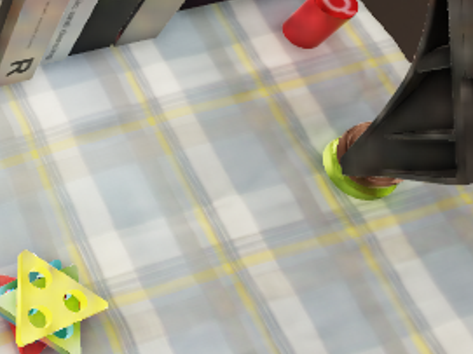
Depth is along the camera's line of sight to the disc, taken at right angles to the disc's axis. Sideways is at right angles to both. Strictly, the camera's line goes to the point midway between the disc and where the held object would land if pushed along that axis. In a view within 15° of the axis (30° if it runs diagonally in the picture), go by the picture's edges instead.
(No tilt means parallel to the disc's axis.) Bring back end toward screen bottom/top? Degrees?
Toward screen top, 8°
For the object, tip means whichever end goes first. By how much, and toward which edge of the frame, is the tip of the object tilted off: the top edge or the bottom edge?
8° toward the top edge
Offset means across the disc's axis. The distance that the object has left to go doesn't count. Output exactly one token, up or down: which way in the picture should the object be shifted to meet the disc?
down
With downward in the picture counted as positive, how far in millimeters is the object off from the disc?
-2.4 mm
